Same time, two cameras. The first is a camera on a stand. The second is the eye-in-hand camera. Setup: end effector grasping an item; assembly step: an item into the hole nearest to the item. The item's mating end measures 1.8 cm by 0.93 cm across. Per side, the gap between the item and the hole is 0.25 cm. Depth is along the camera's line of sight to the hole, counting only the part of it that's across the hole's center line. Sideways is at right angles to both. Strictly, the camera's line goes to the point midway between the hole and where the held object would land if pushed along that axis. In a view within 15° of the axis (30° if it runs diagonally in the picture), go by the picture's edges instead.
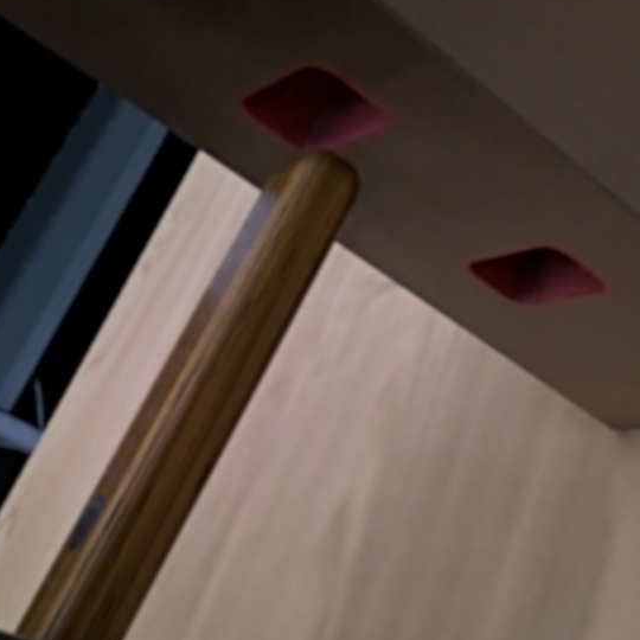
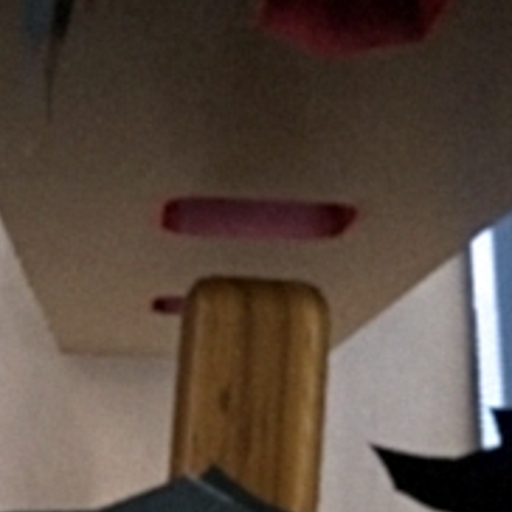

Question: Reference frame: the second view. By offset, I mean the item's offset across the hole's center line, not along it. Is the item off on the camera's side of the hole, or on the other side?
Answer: the other side

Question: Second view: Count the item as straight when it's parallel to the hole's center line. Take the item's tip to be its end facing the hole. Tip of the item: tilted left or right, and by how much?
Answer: Right by 4°

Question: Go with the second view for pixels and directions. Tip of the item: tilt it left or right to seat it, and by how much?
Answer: Left by 4°

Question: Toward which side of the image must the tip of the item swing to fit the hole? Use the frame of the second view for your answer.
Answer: Left

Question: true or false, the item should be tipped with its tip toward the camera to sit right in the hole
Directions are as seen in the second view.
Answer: true

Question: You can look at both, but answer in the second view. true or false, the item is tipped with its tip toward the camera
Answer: false
